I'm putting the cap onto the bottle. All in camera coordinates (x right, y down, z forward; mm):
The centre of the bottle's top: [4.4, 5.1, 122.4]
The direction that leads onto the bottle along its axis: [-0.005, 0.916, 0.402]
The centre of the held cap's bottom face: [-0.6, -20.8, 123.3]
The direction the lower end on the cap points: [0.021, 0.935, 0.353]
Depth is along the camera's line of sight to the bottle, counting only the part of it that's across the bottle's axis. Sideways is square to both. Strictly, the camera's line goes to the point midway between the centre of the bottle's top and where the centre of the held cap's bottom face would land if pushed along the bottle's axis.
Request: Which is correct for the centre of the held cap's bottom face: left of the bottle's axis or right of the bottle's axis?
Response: Left
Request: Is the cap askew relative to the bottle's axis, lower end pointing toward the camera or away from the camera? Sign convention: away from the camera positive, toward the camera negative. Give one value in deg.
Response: -3
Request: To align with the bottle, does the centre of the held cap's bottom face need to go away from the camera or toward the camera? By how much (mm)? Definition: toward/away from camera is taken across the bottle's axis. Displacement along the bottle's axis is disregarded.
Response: Toward, 11.2 mm
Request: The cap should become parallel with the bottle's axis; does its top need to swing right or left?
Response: Right
